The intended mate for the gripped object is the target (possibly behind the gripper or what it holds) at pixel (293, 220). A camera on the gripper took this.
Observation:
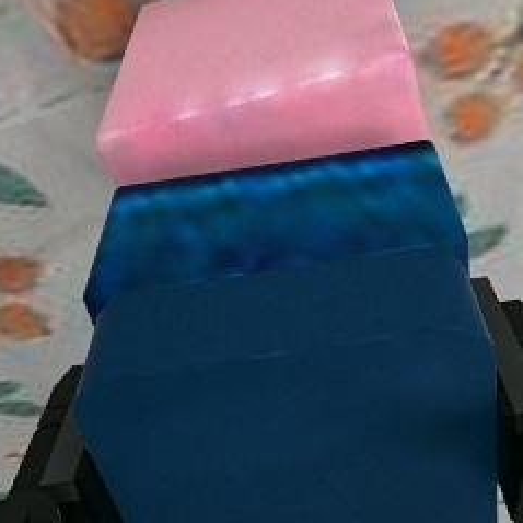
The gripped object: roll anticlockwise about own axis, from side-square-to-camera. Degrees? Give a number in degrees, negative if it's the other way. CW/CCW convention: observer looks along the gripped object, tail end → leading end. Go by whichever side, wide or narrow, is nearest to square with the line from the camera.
6.0
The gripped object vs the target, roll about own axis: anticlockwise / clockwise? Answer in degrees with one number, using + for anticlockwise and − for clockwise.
-8.0
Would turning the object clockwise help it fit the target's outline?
No.
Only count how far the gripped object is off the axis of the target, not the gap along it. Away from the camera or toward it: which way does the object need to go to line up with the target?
toward
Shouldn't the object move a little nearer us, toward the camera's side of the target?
Yes
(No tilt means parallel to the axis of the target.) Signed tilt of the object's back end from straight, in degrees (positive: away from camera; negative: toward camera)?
-4.9°
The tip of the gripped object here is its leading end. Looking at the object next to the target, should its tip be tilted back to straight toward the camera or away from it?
Its tip should be tilted back toward the camera.
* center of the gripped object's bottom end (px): (297, 277)
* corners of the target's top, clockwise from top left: (85, 144), (410, 57), (462, 283), (205, 343)
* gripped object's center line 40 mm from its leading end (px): (307, 436)
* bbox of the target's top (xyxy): [85, 57, 462, 343]
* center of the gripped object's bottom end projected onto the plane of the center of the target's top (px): (295, 230)
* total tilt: 5.0 degrees
